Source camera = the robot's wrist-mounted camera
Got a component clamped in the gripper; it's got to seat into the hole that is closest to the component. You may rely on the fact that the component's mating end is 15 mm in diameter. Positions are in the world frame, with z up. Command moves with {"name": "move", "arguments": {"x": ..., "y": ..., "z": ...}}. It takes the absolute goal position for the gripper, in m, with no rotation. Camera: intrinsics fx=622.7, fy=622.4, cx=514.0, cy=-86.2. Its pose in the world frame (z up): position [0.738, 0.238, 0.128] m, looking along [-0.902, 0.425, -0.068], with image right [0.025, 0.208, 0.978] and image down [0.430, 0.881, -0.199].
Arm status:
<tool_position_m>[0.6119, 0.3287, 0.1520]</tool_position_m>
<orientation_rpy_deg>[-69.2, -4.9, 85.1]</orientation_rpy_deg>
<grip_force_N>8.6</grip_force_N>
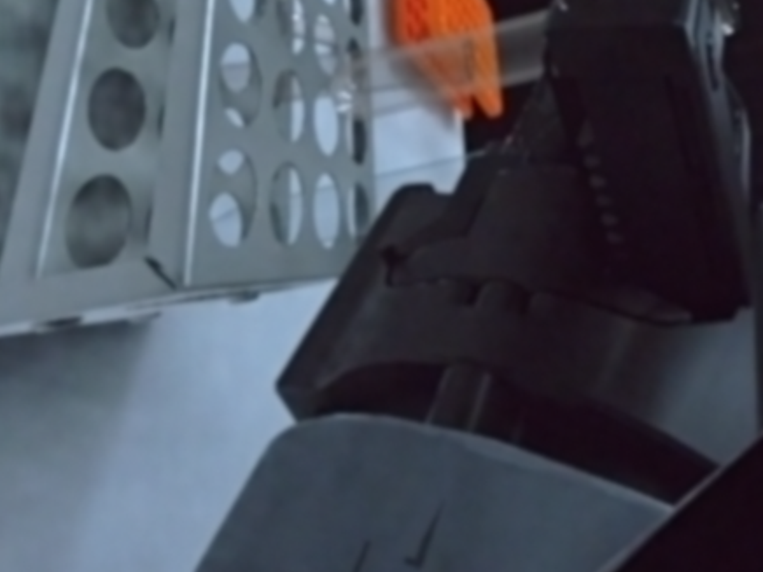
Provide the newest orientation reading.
[-69.2, -4.9, 85.1]
